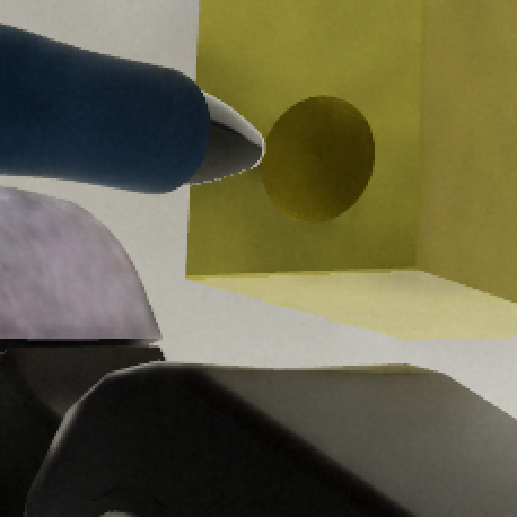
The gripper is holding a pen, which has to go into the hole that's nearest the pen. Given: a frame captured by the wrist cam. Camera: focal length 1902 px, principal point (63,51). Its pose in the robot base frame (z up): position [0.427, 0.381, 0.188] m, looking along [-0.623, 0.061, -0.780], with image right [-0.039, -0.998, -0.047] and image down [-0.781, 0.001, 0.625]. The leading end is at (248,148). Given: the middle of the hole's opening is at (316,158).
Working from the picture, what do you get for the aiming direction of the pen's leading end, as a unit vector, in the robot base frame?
[-0.63, -0.55, -0.56]
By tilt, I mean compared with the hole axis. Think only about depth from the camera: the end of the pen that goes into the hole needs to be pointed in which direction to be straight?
Toward the camera
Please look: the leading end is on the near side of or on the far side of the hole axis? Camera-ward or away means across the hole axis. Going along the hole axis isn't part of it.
far side
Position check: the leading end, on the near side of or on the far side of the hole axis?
far side
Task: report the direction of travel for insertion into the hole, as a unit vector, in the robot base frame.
[-0.69, -0.55, -0.47]
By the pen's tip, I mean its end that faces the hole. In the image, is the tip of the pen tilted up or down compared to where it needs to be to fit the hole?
up
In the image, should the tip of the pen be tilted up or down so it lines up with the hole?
down
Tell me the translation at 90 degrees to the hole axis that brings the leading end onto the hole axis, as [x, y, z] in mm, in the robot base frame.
[2.2, -5.8, 3.6]
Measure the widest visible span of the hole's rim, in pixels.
129 px
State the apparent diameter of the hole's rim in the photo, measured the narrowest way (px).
110 px
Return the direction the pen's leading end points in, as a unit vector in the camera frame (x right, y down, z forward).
[0.59, 0.14, 0.79]
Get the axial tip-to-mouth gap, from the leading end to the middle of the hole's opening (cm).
0.09 cm
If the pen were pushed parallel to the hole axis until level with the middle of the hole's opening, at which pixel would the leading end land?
(253,150)
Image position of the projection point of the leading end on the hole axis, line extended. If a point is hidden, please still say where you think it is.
(312,156)
